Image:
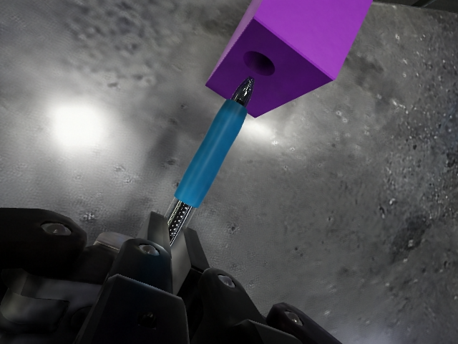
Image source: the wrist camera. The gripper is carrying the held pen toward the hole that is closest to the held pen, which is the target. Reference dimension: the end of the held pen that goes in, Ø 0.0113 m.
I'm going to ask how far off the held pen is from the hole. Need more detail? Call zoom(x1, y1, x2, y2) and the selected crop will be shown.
zoom(180, 0, 330, 150)
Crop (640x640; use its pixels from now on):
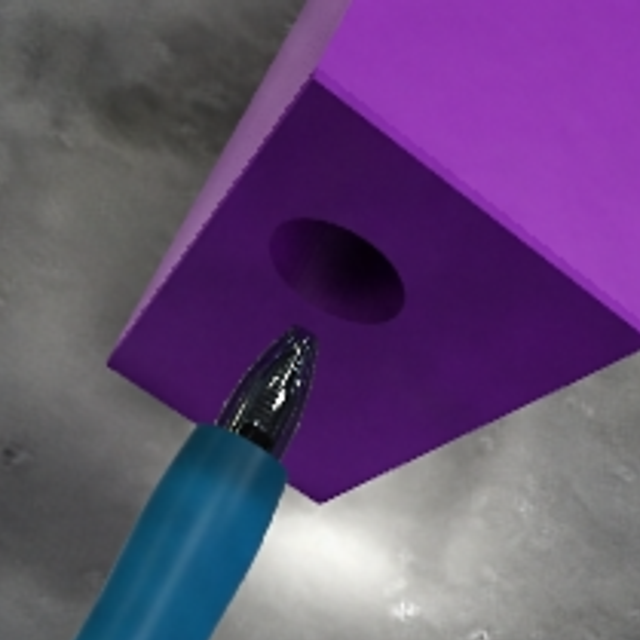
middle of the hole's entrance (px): (336, 273)
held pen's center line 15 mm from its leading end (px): (228, 479)
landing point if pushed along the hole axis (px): (332, 282)
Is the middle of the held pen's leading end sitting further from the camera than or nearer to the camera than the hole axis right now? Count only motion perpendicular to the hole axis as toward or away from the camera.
further
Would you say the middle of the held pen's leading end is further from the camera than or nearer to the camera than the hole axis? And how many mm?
2 mm further
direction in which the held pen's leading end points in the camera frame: [0.46, -0.89, 0.02]
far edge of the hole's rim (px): (317, 308)
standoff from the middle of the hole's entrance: 6 mm
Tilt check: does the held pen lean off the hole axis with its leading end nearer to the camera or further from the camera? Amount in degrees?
7° nearer
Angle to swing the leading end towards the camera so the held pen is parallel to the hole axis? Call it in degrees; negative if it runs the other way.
-7
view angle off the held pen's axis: 69°
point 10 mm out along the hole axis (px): (287, 365)
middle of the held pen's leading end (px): (305, 334)
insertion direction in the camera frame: [0.45, -0.88, 0.15]
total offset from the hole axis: 2 mm
